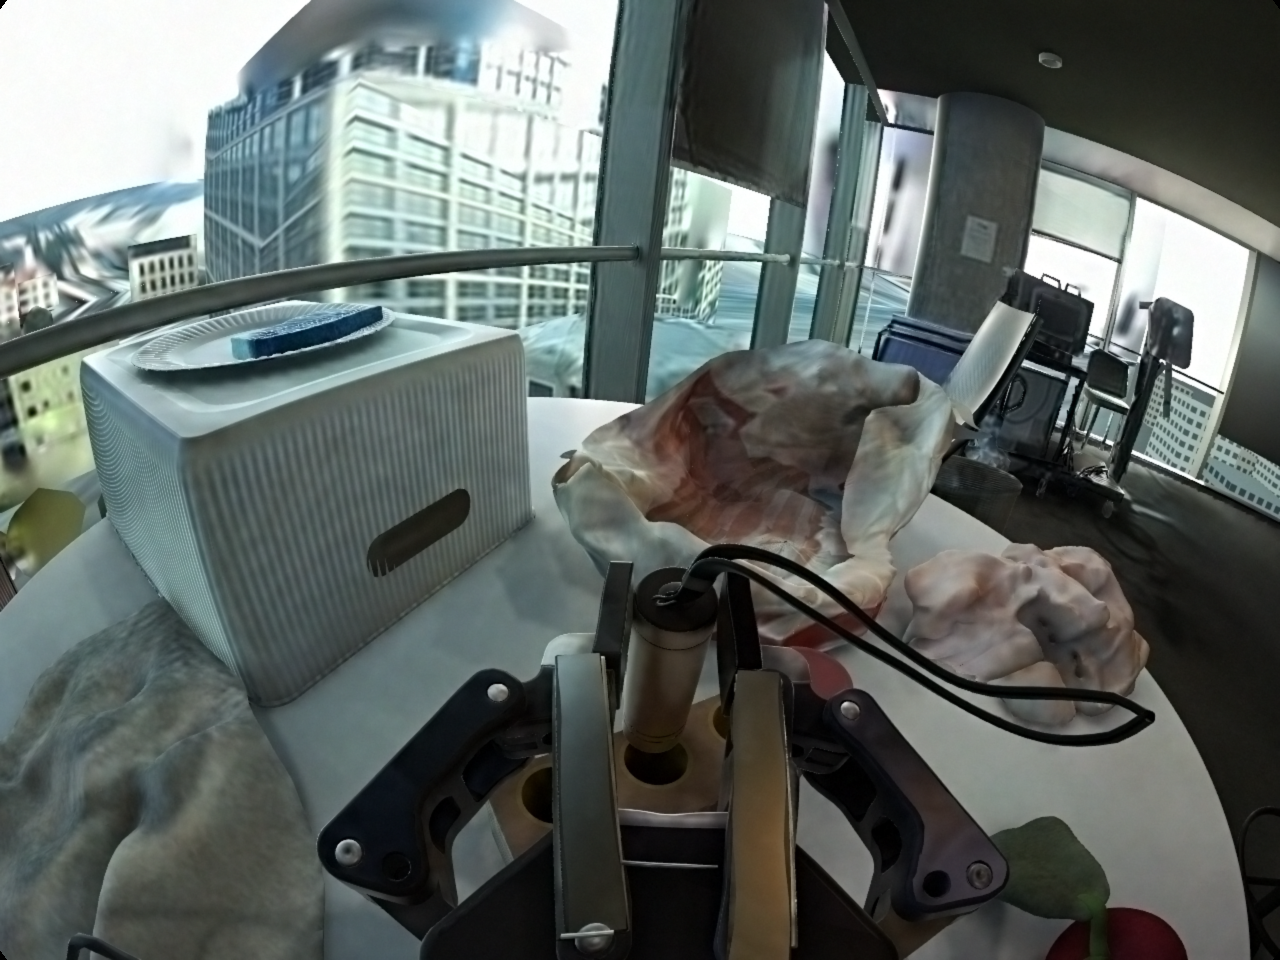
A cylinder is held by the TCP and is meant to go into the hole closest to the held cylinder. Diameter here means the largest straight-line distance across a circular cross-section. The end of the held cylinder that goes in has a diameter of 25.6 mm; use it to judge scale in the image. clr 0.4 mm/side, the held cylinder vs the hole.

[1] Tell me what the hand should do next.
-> Swing the cylinder's tail end 12° further from the camera, pivoting on its lower end. Shift the cylinder 4.1 mm to the right and 12.3 mm nearer to the camera. Then slide it straight in.
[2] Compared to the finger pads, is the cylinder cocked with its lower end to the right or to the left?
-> left
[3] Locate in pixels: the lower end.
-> [652, 726]
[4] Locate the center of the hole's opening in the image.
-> [656, 758]
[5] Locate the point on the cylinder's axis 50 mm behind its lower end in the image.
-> [664, 665]
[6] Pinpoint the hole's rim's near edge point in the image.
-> [650, 784]
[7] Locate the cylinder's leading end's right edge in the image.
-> [683, 732]
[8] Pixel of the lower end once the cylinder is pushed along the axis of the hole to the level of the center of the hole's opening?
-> [651, 734]
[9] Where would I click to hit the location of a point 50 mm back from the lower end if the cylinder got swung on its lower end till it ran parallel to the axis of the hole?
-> [669, 642]
